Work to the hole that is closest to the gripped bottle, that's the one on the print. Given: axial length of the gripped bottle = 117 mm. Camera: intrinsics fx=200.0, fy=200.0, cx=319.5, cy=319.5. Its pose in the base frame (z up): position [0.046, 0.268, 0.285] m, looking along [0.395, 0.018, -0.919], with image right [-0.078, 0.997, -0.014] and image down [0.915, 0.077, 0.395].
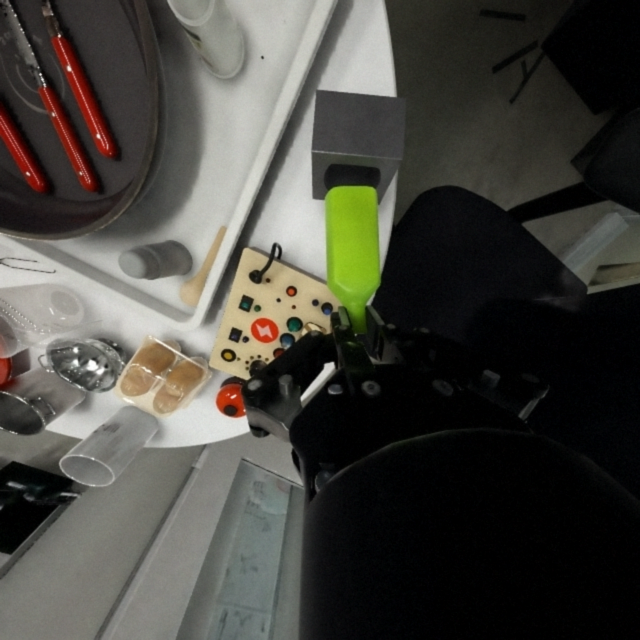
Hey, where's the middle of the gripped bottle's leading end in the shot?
(350, 198)
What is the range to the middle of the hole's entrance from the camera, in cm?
21.4 cm
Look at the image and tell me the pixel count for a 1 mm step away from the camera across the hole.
0.9
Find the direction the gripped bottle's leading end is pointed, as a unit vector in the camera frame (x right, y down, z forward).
[-0.02, -1.00, 0.08]
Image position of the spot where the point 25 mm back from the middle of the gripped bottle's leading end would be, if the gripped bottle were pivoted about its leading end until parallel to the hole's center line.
(348, 226)
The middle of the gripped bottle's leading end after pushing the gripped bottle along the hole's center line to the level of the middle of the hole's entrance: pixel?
(351, 180)
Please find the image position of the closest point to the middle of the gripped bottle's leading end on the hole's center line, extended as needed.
(350, 198)
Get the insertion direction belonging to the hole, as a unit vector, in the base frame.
[-0.90, 0.00, -0.45]
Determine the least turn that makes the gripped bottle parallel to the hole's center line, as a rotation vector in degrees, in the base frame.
[2, 2, -5]
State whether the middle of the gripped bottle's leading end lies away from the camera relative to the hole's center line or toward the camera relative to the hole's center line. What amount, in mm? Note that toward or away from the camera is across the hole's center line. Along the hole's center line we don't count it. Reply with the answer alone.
Toward, 0.2 mm
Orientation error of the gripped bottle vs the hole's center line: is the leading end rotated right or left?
Left
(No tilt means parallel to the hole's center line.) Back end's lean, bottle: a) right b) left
a
